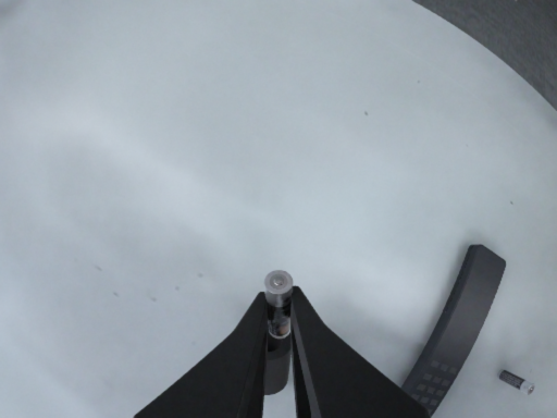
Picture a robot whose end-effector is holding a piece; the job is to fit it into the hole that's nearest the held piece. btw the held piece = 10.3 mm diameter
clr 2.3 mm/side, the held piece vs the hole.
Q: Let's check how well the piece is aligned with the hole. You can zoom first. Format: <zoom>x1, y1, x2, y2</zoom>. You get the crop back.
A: <zoom>220, 260, 340, 380</zoom>
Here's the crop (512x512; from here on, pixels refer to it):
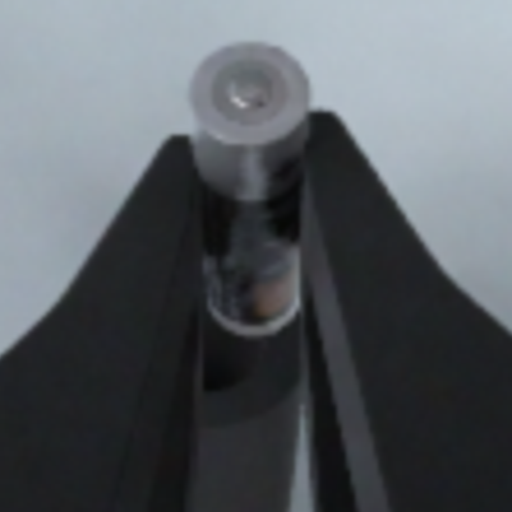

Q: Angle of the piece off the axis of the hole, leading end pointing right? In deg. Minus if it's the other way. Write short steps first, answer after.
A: Leading end at (253, 296)
30 mm back along its center line: (251, 169)
If it were straight, that would be at (266, 97)
The difference has a component of 13.4 px left
At about 10.7 px/mm, that's 13.4 / 10.7 = 1.3 mm
Its tail end leans asin(1.3 / 30) = 2° that way, so its leading end points right
Answer: 2

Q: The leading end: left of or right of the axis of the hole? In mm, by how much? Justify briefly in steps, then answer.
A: Leading end at (253, 296), hole at (200, 340)
Gap along the axis ≈ 8.3 mm
Pushed straight in, it lands at (250, 340)
Its miss has a component of 49.7 px right
Scale that way ≈ 8.63 px/mm
Offset = 49.7 / 8.63 = 5.8 mm
Answer: 5.8 mm right

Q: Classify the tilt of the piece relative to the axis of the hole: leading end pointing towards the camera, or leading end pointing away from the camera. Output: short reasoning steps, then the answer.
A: Leading end at (253, 296)
30 mm back along its center line: (251, 169)
If it were straight, that would be at (266, 97)
The difference has a component of 62.2 px towards the camera
At about 7.22 px/mm, that's 62.2 / 7.22 = 8.6 mm
Its tail end leans asin(8.6 / 30) = 17° that way, so its leading end points away from the camera
Answer: Away

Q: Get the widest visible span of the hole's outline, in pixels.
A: 128

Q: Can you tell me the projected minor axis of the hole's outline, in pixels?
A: 99

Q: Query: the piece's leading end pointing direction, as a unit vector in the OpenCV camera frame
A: [0.01, 0.73, 0.68]

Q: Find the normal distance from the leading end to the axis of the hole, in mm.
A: 5.8
